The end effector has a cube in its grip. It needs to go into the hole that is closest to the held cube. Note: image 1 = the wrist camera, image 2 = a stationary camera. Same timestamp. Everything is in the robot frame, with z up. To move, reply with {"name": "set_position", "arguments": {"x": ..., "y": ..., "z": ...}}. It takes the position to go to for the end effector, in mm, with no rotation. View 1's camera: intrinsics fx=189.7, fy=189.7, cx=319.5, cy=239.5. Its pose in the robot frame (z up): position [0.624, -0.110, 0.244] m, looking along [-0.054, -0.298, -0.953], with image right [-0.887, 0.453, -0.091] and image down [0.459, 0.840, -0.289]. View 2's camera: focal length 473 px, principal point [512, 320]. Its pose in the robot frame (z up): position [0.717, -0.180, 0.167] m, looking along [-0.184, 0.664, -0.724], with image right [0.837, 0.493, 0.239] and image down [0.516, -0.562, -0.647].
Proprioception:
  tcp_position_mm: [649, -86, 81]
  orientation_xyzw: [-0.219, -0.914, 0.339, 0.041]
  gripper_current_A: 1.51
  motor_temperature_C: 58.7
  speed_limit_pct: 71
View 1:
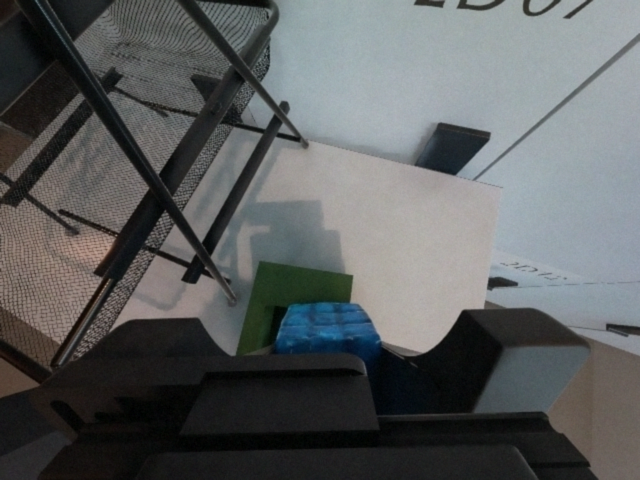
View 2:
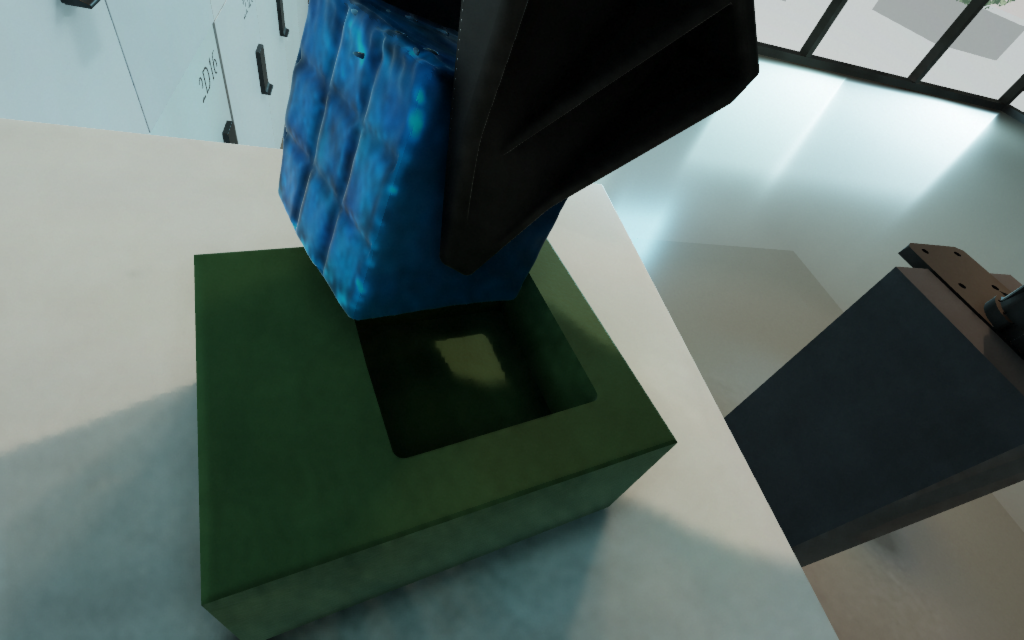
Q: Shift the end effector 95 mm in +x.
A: {"name": "set_position", "arguments": {"x": 744, "y": -86, "z": 81}}
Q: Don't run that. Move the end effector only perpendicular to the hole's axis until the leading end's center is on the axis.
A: {"name": "set_position", "arguments": {"x": 681, "y": -91, "z": 81}}
